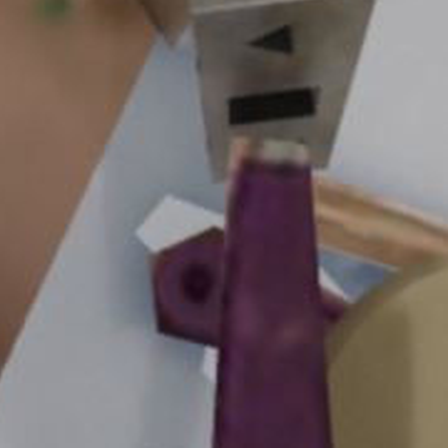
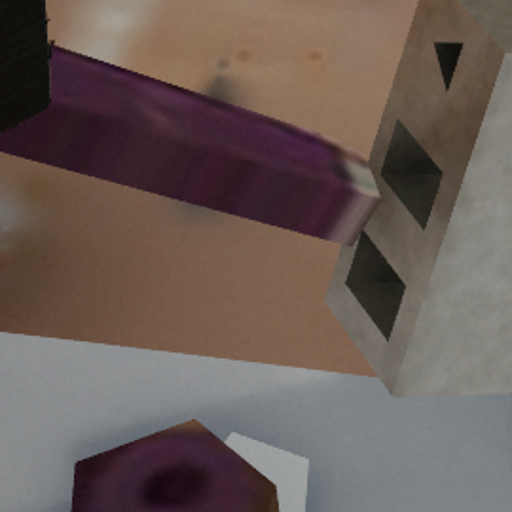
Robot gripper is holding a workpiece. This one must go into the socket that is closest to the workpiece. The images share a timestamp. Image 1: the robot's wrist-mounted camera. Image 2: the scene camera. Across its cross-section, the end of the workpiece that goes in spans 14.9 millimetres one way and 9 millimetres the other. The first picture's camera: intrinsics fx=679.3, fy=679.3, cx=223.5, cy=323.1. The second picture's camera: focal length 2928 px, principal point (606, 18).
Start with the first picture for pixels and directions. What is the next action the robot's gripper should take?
Swing the workpiece's rear end 6 degrees right and 13 degrees to the far side, pivoting on its leading end. Twist it 5 degrees counterclockwise, as seen from its rear end. Shift the workpiece 2.3 mm right and 5.1 mm to the near side. Then push it straight in.
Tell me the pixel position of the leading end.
(267, 154)
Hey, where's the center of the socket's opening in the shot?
(273, 106)
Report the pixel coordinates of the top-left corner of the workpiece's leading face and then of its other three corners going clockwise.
(230, 136), (308, 140), (301, 170), (227, 167)
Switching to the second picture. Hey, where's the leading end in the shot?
(359, 197)
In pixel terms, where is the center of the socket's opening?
(411, 174)
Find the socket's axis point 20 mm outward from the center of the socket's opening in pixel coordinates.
(291, 172)
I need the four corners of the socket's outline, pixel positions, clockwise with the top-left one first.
(397, 117), (443, 173), (424, 231), (379, 174)
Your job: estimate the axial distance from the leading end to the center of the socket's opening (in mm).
6.3
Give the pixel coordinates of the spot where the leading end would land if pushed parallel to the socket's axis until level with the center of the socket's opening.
(396, 197)
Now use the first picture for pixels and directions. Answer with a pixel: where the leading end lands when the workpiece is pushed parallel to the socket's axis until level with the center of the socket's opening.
(262, 122)
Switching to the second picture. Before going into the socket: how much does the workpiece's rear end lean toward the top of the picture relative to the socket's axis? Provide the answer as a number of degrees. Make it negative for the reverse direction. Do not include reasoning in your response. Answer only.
15
